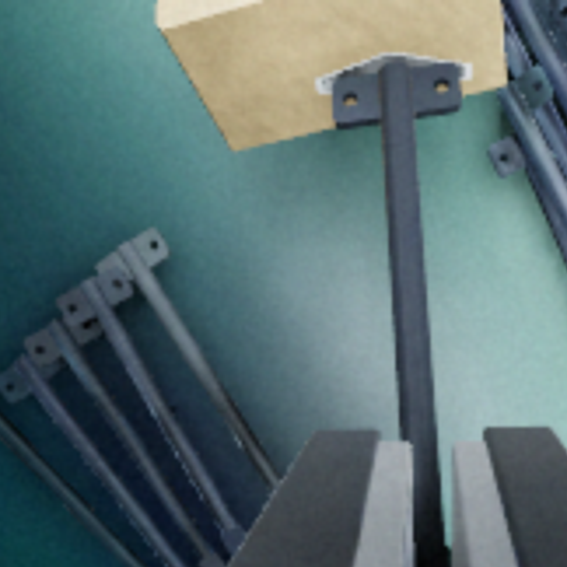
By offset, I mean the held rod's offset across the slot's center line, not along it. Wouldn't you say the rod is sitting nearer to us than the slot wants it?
Yes
